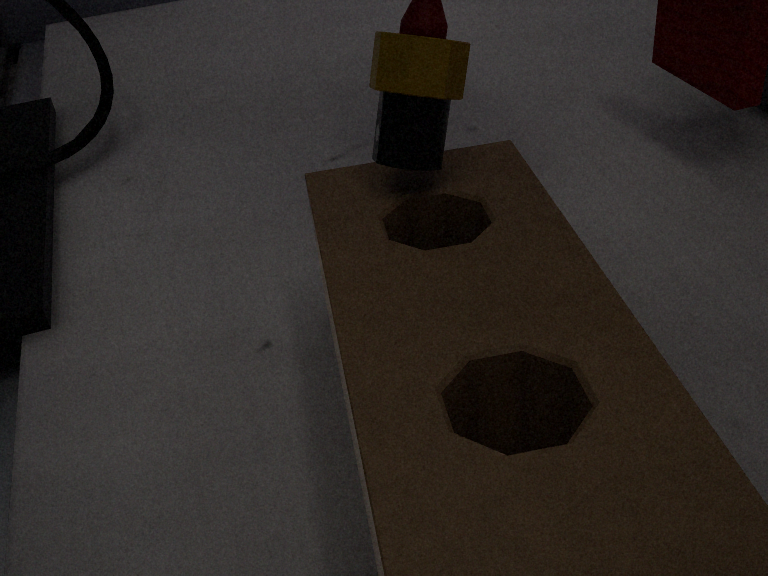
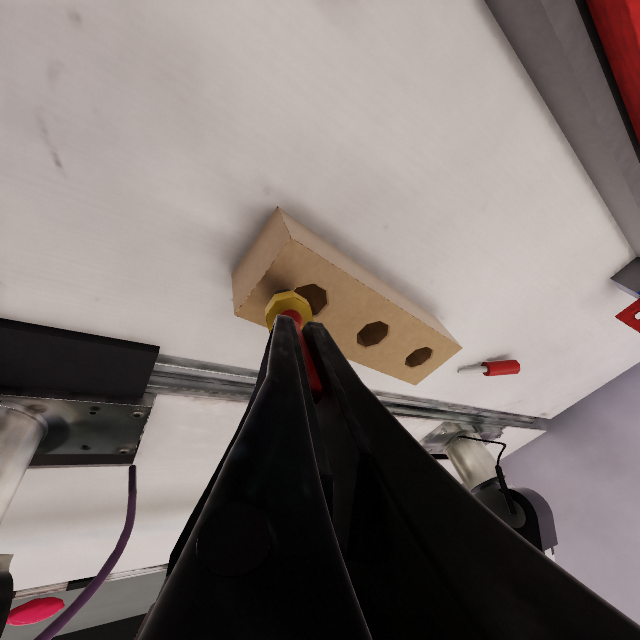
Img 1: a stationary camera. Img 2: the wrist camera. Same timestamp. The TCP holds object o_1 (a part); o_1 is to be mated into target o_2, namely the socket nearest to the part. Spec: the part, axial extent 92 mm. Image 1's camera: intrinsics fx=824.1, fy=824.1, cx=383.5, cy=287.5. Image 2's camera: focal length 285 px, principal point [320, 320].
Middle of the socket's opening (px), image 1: [435, 217]
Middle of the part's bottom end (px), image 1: [406, 165]
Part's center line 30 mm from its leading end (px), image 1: [422, 36]
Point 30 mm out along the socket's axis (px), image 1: [427, 95]
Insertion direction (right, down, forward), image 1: [0.09, 0.81, 0.58]
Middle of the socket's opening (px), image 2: [307, 302]
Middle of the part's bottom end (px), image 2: [285, 303]
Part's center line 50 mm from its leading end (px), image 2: [294, 336]
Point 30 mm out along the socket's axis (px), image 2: [321, 337]
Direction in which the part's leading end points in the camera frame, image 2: [-0.19, -0.32, 0.93]
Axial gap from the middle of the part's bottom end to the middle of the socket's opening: 6.5 mm
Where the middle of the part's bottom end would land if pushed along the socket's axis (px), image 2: [283, 296]
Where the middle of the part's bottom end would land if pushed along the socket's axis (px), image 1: [408, 188]

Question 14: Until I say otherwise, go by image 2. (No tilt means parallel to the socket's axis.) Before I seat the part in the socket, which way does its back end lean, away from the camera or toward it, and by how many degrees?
Toward the camera, by 22.7 degrees.

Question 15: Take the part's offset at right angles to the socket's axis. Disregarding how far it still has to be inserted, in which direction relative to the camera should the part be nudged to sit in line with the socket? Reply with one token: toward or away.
away

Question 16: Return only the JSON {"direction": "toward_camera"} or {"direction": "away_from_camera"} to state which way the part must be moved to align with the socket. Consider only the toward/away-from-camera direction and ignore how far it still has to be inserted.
{"direction": "away_from_camera"}

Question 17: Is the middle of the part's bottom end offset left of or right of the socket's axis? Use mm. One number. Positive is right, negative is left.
-12.5

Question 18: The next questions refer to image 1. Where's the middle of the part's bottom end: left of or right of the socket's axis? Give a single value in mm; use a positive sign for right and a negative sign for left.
-6.1

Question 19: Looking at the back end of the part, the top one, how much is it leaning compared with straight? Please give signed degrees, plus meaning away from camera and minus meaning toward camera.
+19.5°
